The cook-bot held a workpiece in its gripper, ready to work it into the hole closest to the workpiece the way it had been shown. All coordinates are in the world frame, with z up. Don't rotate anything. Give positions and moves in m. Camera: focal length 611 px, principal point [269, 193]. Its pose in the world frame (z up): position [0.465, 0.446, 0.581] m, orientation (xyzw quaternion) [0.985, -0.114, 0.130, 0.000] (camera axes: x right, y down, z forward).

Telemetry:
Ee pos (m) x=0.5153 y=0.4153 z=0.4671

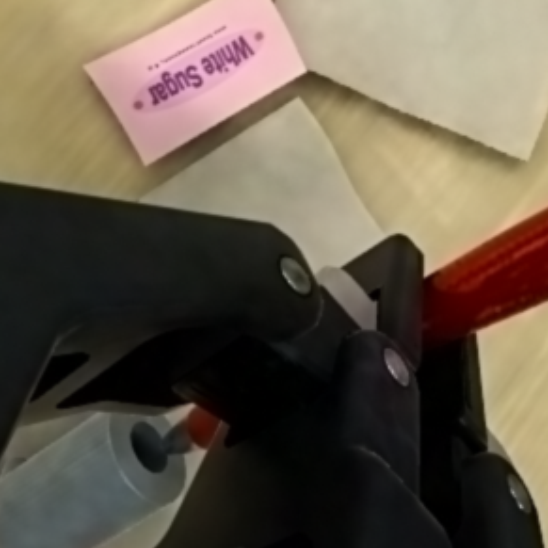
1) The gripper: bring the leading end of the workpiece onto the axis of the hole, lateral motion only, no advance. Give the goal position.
x=0.5147 y=0.4172 z=0.4664
